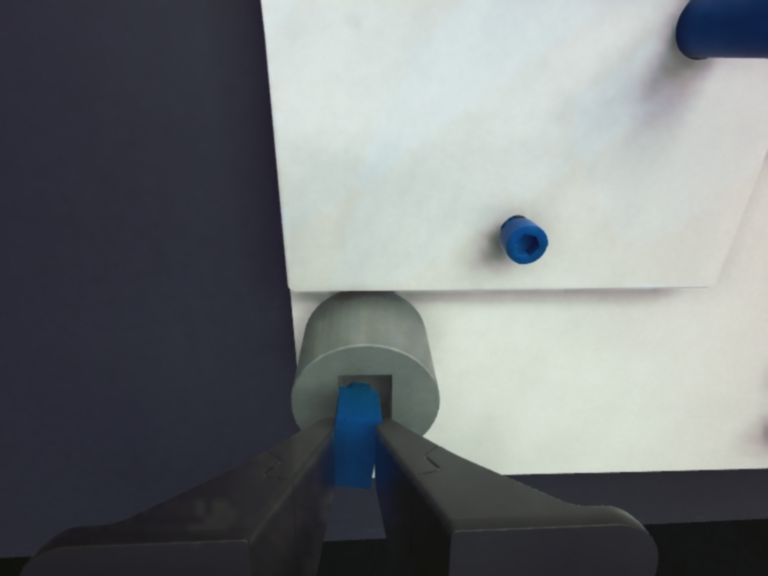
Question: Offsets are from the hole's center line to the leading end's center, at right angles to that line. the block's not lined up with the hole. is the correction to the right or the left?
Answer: to the right
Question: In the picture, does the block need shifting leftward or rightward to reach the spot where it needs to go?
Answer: It needs shifting rightward.
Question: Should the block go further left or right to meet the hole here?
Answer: right
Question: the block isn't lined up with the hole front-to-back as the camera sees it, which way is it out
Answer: forward, toward the camera
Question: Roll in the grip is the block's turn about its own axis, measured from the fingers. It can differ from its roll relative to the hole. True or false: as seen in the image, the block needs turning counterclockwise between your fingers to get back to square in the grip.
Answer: True
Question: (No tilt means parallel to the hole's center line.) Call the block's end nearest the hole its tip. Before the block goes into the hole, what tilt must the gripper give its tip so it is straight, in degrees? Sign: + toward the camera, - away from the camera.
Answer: +15.0°
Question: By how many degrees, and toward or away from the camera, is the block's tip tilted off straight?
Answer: 15.0 degrees, away from the camera.
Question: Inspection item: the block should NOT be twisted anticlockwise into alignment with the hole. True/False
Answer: False
